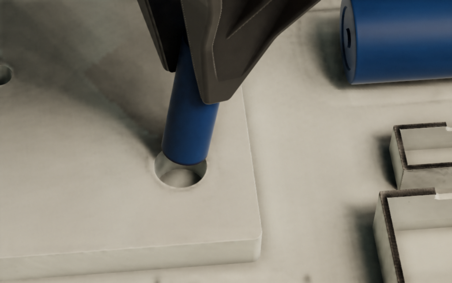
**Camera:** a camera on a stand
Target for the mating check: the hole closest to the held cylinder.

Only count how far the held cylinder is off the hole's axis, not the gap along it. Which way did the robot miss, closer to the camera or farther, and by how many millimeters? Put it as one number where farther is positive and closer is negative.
+3 mm

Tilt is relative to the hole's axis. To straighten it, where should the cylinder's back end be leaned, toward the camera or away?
It should be leaned toward the camera.

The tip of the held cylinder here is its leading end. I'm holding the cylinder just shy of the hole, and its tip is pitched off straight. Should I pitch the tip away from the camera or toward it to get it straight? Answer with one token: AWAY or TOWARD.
AWAY

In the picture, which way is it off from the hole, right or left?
right

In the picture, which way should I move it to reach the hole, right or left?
left

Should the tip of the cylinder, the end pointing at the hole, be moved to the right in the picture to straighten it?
Yes
